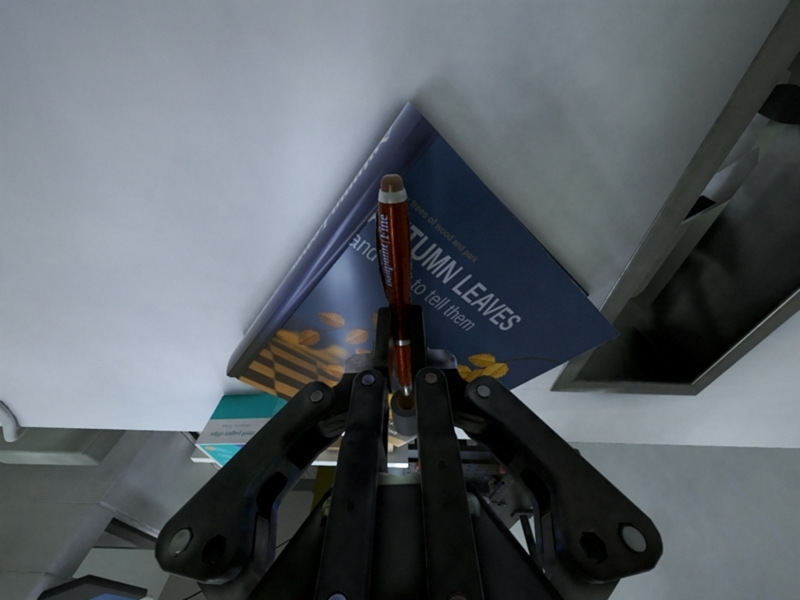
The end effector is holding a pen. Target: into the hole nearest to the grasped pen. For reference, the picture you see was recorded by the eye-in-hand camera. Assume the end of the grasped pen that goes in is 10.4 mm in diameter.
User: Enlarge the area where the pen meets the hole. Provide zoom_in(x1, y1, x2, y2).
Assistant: zoom_in(360, 330, 460, 430)
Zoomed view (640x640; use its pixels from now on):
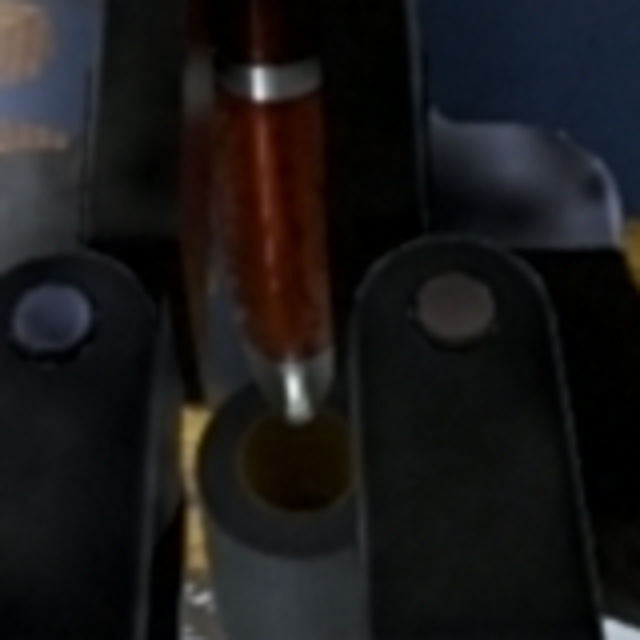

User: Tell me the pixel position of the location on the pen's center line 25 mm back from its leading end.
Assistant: (284,256)

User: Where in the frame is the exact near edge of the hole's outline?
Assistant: (303,513)

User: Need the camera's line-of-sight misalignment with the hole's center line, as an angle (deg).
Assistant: 32

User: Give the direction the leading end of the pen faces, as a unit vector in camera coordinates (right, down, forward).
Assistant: [0.06, 0.79, 0.61]

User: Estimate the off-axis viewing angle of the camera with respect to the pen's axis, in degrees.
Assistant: 33

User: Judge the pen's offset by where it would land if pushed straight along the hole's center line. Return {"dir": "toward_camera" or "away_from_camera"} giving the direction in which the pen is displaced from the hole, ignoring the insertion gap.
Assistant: {"dir": "away_from_camera"}

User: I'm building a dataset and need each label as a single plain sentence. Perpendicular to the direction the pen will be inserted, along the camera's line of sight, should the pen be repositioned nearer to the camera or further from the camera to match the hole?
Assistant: It should be repositioned nearer to the camera.

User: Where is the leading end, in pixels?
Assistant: (296,408)

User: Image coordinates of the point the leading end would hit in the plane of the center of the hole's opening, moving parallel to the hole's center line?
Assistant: (297,424)

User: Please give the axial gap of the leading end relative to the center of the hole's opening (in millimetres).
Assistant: 2.9

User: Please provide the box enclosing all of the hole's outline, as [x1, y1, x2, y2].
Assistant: [241, 408, 357, 513]

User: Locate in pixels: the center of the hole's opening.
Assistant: (299,459)

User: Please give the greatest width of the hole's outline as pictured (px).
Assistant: 115

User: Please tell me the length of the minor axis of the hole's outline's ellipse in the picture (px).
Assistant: 104
